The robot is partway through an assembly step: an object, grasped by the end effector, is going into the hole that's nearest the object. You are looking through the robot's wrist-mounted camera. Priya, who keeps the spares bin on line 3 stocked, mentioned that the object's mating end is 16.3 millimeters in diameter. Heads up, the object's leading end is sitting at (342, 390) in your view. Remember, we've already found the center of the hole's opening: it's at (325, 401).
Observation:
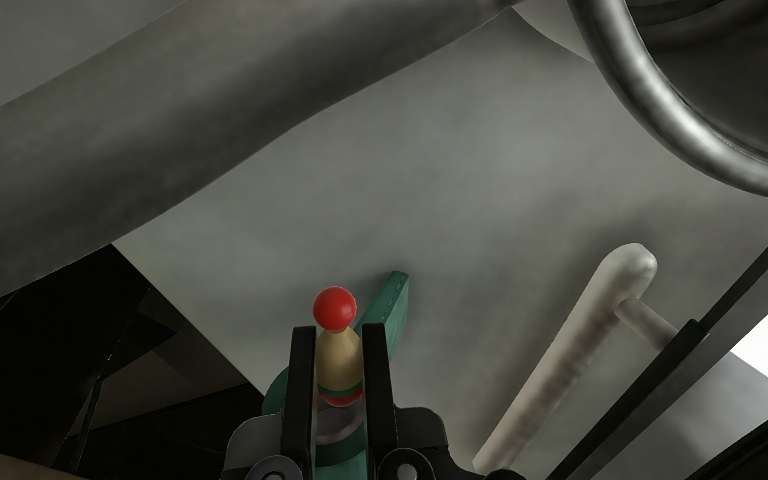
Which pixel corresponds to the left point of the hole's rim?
(290, 408)

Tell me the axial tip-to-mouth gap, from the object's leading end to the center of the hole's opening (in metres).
0.0048

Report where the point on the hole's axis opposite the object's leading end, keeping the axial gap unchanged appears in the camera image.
(324, 392)

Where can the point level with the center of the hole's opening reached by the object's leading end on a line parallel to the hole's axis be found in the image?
(343, 398)

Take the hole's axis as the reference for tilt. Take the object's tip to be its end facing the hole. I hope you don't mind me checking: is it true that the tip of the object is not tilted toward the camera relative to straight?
No

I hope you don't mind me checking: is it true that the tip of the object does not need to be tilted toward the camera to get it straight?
Yes

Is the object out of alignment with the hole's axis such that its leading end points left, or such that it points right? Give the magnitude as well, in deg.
0°

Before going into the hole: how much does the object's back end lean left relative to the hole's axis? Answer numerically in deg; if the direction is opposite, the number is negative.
0
